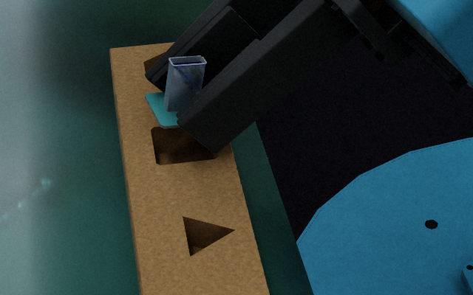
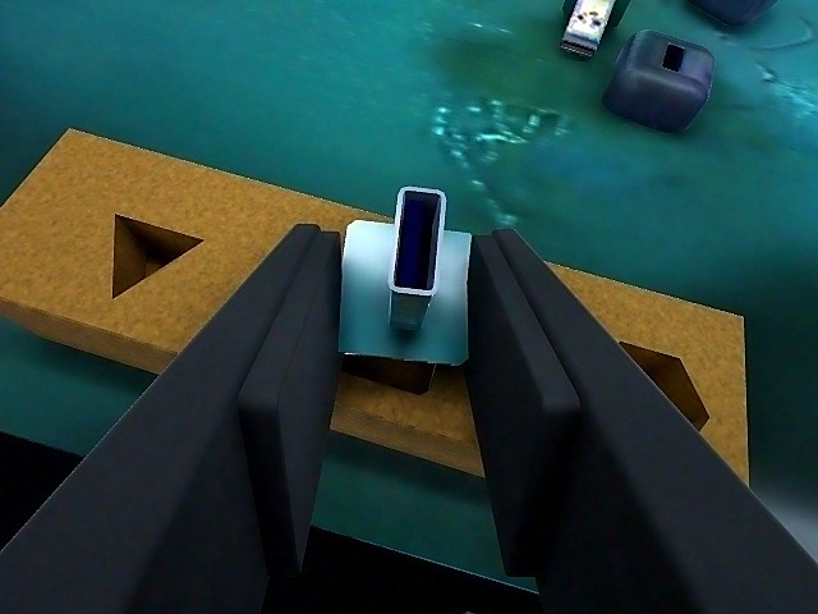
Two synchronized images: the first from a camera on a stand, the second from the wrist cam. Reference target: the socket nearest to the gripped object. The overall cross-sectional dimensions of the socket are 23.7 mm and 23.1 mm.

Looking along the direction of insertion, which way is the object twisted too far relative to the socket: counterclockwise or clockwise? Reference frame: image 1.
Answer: counterclockwise
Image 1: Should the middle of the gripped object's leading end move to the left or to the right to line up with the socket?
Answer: Right
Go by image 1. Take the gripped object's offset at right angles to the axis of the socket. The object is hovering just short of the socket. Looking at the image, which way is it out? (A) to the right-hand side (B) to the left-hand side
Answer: B
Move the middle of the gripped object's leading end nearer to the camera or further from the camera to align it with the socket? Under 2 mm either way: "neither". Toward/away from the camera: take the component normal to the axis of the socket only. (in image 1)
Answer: Nearer
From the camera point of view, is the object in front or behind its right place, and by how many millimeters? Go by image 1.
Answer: Behind, 3.1 mm
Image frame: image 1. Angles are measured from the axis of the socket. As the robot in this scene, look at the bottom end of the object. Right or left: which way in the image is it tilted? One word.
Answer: left
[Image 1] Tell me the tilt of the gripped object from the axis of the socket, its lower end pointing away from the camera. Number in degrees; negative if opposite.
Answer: -3.7
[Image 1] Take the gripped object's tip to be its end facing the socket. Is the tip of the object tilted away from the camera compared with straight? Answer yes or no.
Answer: no
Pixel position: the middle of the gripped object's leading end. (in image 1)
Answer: (180, 112)
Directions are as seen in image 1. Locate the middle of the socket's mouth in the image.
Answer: (184, 142)
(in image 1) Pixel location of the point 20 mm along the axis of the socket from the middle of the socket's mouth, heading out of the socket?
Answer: (182, 101)
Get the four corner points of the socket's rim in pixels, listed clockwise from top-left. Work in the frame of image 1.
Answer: (150, 127), (210, 120), (219, 158), (156, 165)
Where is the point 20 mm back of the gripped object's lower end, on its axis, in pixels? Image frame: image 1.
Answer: (186, 67)
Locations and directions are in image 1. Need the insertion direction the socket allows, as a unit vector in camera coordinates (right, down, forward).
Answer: [0.00, 0.76, 0.64]
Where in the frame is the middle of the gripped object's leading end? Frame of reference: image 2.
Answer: (405, 294)
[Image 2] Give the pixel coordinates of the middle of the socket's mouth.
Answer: (385, 321)
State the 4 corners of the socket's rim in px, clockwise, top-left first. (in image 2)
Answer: (349, 254), (458, 286), (427, 397), (305, 360)
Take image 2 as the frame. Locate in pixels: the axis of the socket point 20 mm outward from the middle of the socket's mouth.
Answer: (387, 268)
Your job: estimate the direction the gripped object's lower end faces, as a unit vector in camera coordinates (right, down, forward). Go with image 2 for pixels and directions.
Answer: [-0.06, 0.26, 0.96]
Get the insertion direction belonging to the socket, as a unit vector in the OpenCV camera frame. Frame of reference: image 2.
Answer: [-0.06, 0.43, 0.90]
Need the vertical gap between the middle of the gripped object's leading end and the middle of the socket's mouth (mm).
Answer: 12.3 mm
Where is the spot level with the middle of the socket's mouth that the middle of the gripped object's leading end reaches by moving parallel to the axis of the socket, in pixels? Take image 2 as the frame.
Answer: (402, 323)
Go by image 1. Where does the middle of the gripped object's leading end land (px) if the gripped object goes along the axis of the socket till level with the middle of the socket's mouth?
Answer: (181, 137)
